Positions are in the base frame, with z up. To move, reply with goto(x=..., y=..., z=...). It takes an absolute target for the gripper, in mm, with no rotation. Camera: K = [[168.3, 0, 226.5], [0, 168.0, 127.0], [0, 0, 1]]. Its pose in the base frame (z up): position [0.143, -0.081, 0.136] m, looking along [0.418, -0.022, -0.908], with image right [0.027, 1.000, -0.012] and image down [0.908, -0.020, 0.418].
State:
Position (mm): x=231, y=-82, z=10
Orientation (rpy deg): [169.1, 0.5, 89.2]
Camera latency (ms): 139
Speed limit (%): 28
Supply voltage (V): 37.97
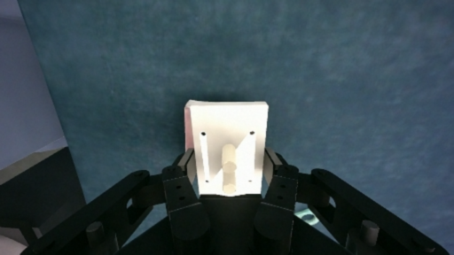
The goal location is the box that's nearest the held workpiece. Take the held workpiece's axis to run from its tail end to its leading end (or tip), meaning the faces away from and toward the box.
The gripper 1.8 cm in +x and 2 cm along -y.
goto(x=249, y=-102, z=10)
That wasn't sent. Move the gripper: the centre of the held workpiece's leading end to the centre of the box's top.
goto(x=228, y=-99, z=-1)
